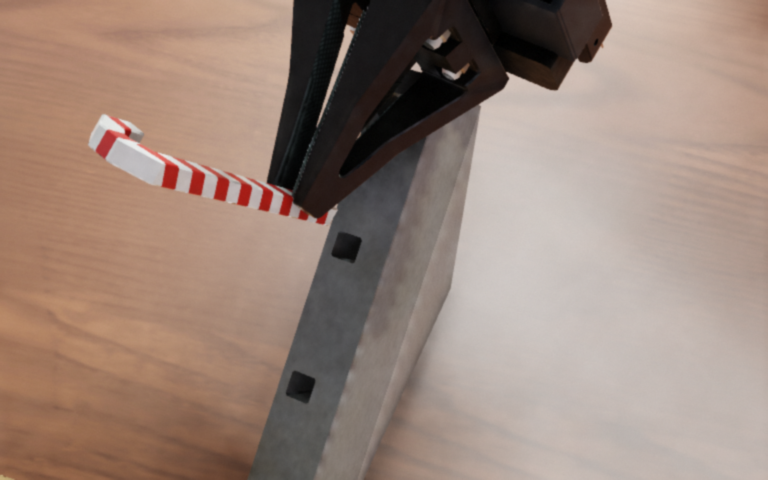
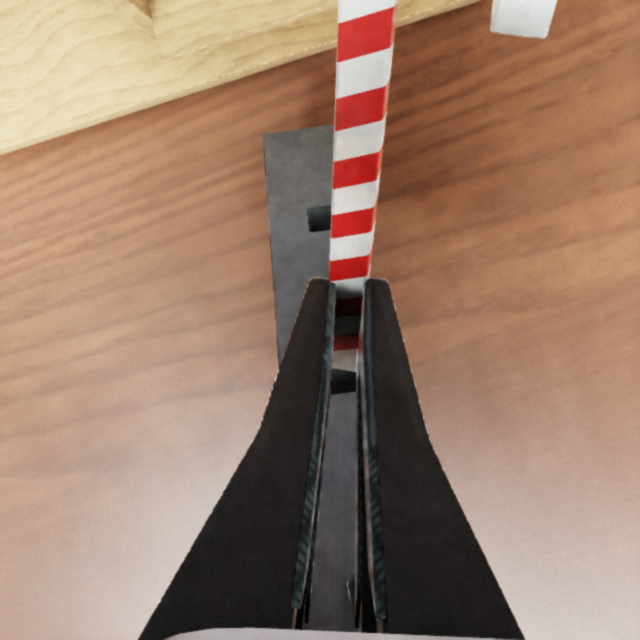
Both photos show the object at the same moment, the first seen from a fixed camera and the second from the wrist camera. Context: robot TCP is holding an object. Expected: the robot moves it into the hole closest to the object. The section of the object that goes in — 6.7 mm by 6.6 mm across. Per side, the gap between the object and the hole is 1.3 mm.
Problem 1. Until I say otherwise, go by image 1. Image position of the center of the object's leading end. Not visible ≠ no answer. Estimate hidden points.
(326, 212)

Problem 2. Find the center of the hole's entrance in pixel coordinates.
(346, 247)

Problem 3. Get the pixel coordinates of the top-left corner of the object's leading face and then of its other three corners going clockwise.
(324, 198), (339, 209), (328, 226), (314, 215)

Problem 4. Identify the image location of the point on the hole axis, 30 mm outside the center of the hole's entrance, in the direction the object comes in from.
(310, 239)

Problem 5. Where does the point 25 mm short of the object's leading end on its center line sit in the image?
(285, 202)

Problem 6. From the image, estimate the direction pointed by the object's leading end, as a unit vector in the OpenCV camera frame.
[0.44, 0.10, 0.89]

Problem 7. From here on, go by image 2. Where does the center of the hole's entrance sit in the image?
(344, 375)

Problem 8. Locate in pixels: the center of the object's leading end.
(344, 357)

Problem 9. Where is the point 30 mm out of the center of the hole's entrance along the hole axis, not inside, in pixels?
(335, 302)

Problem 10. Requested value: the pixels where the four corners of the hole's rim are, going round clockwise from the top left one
(323, 361), (361, 357), (366, 390), (326, 395)

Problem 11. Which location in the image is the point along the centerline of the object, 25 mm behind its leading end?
(349, 281)

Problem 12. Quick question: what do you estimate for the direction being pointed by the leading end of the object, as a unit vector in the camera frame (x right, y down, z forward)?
[-0.01, 0.59, 0.81]

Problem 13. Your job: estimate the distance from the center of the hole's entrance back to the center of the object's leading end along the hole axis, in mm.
23.9

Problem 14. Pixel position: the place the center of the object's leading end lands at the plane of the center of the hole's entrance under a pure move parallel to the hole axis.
(350, 411)

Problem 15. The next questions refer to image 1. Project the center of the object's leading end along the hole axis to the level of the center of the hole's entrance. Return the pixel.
(354, 220)

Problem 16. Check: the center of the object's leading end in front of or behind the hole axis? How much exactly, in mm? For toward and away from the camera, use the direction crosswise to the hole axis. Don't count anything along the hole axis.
0.5 mm in front

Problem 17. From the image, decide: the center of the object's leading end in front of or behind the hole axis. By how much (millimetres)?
0.5 mm in front

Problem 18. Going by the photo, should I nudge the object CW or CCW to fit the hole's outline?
Nudge it 16.0° CCW.

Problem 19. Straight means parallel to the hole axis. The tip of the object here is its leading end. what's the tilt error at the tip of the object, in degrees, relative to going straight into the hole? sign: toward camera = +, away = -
+5.9°

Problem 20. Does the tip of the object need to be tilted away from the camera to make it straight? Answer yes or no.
yes

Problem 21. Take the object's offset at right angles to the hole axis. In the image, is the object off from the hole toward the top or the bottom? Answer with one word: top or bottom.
top

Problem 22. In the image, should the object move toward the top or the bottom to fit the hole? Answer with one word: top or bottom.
bottom

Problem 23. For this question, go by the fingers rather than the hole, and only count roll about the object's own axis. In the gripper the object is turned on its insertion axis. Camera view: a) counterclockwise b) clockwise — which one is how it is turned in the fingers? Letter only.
b

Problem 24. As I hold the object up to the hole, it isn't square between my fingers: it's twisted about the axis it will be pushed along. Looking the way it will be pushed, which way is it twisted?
Clockwise

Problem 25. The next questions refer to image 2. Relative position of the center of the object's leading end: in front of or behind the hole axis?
in front

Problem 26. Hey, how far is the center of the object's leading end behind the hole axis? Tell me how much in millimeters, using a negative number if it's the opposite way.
-9.7
